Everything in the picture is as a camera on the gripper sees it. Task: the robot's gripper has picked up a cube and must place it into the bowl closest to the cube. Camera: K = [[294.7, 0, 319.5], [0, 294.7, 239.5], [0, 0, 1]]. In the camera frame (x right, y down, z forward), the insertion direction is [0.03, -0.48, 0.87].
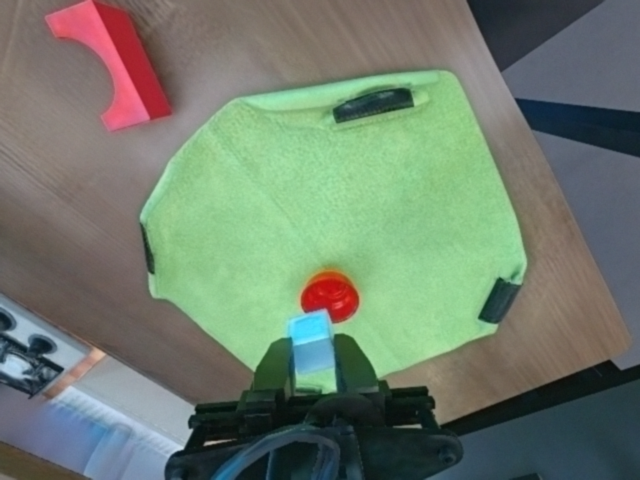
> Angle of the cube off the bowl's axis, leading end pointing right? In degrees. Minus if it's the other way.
-4
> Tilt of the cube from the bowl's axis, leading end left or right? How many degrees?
4° left
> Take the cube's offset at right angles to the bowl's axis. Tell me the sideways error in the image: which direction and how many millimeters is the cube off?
Left, 11.5 mm
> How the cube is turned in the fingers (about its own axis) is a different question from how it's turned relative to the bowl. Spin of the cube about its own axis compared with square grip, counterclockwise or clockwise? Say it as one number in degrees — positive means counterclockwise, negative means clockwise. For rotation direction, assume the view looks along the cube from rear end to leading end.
13
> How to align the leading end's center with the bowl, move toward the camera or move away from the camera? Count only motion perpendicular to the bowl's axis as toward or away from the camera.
Away
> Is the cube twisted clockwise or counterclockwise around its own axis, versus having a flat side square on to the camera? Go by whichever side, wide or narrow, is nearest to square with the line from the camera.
Counterclockwise
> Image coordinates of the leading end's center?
[312, 326]
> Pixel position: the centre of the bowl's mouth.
[329, 302]
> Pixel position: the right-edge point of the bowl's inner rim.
[356, 303]
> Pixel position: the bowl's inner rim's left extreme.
[303, 301]
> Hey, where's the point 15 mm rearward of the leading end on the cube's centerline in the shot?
[313, 345]
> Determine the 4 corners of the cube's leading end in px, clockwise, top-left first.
[287, 317], [326, 307], [336, 335], [299, 344]
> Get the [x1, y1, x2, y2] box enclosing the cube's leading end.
[287, 307, 336, 344]
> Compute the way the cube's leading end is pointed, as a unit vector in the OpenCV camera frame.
[-0.05, -0.44, 0.90]
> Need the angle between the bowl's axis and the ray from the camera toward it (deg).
41
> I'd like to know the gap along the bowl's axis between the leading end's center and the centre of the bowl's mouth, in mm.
50.5
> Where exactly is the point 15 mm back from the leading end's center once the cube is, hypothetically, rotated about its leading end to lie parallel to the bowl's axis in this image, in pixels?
[311, 346]
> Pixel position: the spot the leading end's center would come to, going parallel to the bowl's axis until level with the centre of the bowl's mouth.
[315, 277]
